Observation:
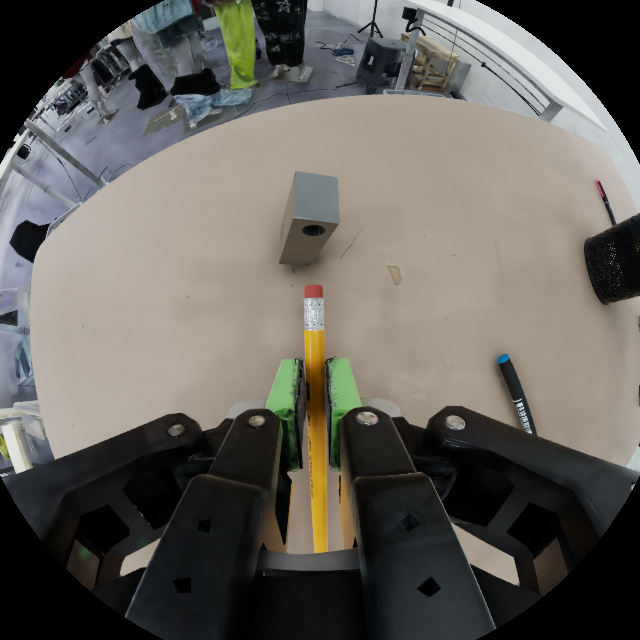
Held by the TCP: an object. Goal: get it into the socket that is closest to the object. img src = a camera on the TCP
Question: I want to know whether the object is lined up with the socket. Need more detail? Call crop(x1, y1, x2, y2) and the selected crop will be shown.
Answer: crop(230, 160, 440, 370)
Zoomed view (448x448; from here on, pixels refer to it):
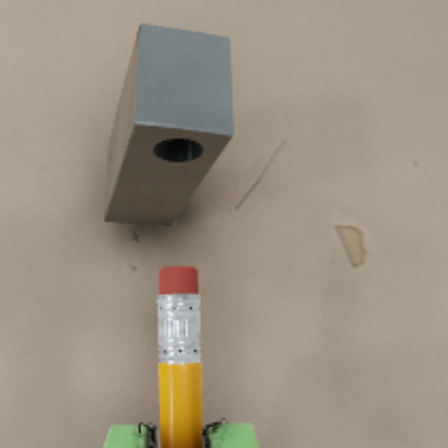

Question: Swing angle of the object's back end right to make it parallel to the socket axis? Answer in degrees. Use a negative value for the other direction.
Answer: -1.1

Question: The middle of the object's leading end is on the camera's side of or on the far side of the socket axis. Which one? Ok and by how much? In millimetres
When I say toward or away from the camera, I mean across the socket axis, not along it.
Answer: 3.1 mm to the camera's side

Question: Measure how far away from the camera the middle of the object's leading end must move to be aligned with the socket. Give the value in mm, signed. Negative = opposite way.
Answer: 3.1

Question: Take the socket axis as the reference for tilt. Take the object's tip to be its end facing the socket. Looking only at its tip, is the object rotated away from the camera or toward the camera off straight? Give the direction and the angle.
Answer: Toward the camera, 8.9°
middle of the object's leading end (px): [178, 267]
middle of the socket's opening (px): [178, 150]
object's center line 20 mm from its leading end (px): [180, 381]
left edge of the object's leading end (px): [158, 268]
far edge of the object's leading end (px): [178, 270]
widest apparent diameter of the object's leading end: 39 px
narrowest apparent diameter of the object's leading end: 4 px
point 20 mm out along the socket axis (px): [178, 246]
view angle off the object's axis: 83.5°
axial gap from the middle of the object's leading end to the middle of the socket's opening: 25.0 mm
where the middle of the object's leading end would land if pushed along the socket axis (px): [178, 143]
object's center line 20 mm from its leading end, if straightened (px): [178, 381]
